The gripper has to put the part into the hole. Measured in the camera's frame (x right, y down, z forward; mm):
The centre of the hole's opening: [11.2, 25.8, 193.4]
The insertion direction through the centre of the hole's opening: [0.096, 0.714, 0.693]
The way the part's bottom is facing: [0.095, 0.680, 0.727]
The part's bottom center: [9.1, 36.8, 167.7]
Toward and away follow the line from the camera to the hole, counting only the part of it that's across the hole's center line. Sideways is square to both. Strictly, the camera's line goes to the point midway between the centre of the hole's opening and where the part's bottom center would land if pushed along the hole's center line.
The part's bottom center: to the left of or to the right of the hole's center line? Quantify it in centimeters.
left, 0.22 cm

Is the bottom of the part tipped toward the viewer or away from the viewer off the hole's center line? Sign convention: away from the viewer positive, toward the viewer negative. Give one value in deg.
2.8

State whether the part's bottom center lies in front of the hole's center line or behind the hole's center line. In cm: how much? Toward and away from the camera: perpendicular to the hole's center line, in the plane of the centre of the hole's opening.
in front, 2.60 cm
